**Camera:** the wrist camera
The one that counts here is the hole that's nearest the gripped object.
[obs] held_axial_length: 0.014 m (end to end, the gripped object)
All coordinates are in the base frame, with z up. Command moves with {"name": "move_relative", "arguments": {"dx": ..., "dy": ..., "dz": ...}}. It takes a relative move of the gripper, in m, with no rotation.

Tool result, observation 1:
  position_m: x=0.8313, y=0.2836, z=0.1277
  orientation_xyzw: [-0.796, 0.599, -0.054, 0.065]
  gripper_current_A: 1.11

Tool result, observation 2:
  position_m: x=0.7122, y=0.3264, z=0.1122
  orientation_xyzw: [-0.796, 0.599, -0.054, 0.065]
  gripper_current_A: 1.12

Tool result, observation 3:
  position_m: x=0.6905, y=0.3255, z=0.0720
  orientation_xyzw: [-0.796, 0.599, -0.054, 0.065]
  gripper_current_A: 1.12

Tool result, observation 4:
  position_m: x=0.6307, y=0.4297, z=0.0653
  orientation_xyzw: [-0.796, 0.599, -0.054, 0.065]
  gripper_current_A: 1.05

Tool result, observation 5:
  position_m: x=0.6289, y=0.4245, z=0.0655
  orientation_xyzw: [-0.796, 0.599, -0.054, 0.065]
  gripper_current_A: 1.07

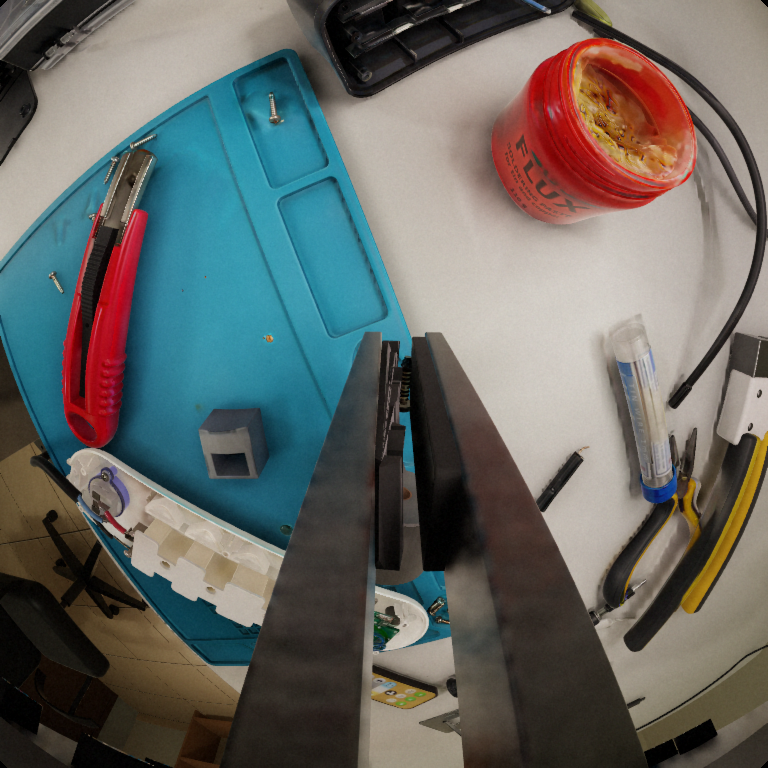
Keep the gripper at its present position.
{"name": "move_relative", "arguments": {"dx": 0.0000, "dy": 0.0000, "dz": 0.0000}}
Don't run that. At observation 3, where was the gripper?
x=0.6905, y=0.3255, z=0.0720
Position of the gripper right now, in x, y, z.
x=0.6289, y=0.4245, z=0.0655
